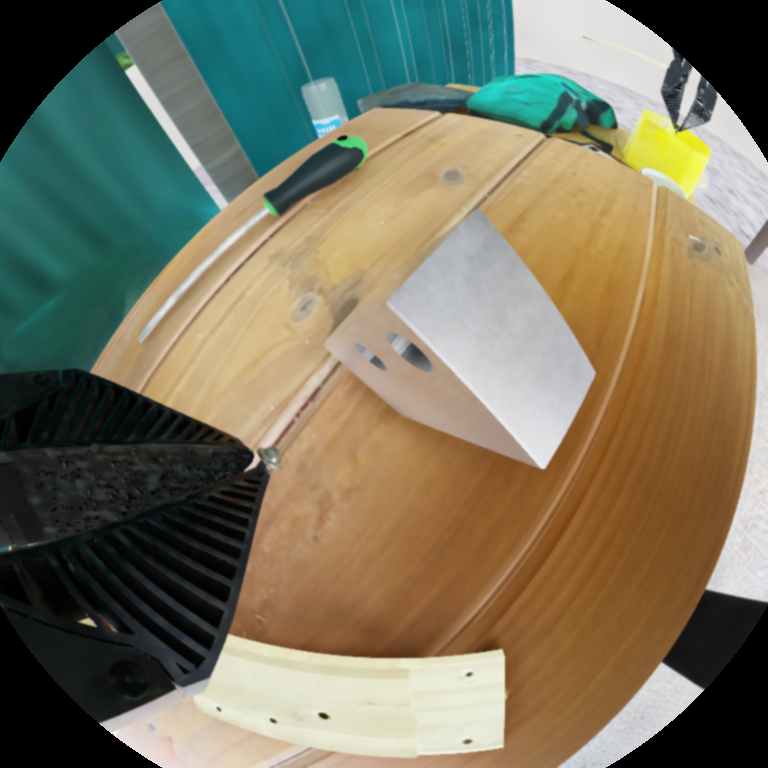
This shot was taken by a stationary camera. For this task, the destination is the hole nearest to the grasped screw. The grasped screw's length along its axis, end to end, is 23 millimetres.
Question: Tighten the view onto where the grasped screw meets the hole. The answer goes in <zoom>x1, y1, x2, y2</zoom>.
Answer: <zoom>180, 270, 430, 520</zoom>
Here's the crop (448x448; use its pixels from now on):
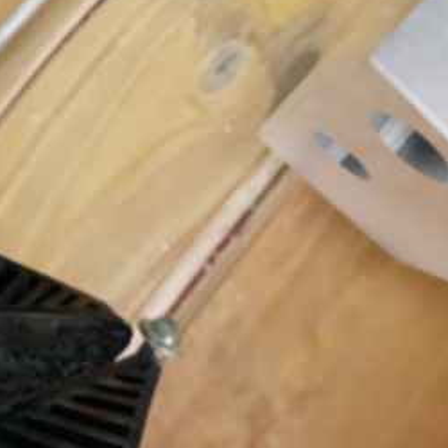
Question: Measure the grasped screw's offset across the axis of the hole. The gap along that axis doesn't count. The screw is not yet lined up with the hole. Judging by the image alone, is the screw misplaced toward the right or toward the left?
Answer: Toward the left
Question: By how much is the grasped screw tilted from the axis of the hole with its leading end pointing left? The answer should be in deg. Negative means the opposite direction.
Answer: 0.8
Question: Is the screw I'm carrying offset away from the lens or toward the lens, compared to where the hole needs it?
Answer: It's offset toward the lens.
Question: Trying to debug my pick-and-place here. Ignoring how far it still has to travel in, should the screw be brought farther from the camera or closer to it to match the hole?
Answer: Farther
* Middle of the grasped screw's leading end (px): (175, 320)
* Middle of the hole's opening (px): (341, 156)
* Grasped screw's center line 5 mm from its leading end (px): (155, 347)
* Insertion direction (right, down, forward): [0.63, -0.76, 0.17]
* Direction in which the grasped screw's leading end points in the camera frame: [0.62, -0.77, 0.14]
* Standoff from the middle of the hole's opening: 33.7 mm
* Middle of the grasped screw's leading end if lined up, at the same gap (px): (194, 332)
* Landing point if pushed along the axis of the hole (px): (327, 139)
